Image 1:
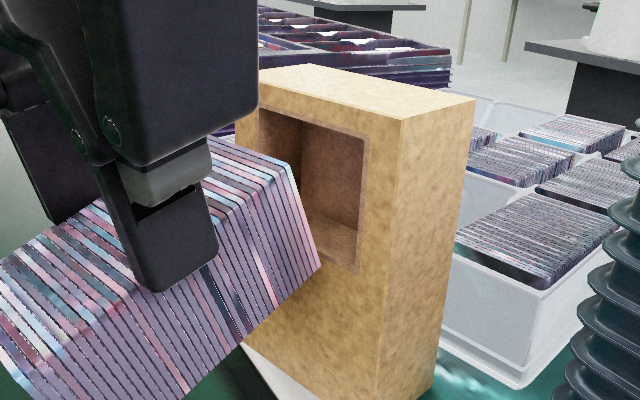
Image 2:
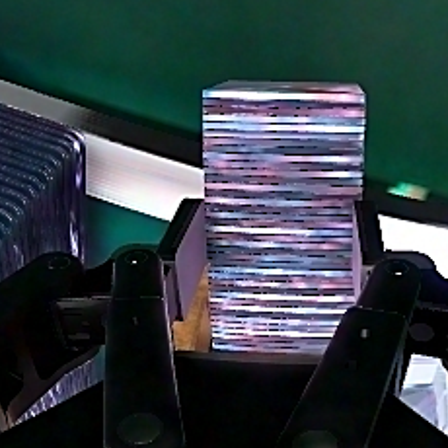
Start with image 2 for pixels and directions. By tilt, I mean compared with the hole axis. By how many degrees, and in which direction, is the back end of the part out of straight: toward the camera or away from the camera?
21°, away from the camera

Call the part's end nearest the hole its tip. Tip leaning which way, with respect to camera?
Toward the camera.

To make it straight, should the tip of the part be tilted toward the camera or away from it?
The tip should be tilted 21° away from the camera.

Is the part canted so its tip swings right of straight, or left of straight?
Left

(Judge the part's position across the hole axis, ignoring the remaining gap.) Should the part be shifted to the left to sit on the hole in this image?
Yes

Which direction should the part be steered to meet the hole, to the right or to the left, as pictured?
It should be steered to the left.

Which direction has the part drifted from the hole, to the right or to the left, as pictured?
It has drifted to the right.

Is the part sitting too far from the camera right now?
Yes

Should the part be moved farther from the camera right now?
No
